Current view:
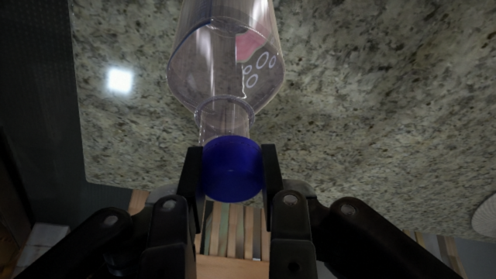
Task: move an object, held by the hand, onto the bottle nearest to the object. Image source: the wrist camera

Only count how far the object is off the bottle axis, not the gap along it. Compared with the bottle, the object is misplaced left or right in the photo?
Right
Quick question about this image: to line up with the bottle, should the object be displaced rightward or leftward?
It should be displaced leftward.
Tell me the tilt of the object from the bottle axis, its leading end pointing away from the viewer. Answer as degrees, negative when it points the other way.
1
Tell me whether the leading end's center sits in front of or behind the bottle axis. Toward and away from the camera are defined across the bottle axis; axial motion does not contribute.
behind
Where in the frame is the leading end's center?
(231, 155)
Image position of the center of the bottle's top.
(224, 149)
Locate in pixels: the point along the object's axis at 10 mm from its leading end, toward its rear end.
(231, 171)
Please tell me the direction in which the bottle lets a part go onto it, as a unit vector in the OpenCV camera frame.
[-0.03, -0.77, 0.64]
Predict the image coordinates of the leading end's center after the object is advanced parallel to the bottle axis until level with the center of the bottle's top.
(231, 152)
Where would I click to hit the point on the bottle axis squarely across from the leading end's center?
(223, 151)
